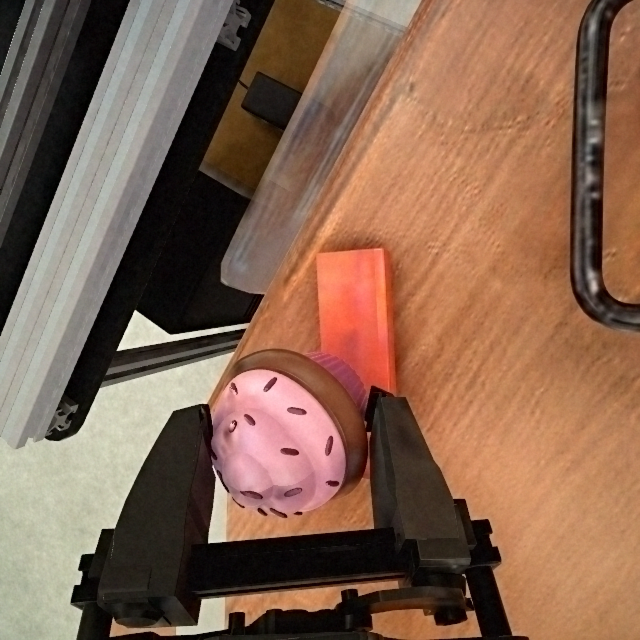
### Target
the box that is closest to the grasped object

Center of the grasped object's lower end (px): (329, 390)
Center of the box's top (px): (354, 366)
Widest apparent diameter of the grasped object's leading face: 89 px
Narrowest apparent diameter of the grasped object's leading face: 67 px
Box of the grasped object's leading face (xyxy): [292, 350, 369, 430]
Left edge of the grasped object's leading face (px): (292, 383)
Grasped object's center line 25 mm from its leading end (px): (290, 427)
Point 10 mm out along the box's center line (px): (348, 370)
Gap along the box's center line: 22.8 mm
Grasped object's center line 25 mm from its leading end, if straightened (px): (305, 408)
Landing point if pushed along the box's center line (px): (345, 378)

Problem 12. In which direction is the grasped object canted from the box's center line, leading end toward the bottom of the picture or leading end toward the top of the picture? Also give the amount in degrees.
15 deg up

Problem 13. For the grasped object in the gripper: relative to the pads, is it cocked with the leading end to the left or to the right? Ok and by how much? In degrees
34 deg right

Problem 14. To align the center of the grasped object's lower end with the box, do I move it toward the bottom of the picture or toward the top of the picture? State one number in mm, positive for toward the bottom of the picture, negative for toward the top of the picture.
-5.2

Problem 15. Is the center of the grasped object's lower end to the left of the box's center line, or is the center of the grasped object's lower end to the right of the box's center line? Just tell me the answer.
Left

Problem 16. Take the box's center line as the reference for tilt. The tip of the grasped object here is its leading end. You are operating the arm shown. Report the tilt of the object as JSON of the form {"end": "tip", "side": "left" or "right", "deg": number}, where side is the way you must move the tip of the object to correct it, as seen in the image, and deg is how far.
{"end": "tip", "side": "left", "deg": 13}

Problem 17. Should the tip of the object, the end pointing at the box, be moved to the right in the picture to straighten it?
No
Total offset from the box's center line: 6.5 mm
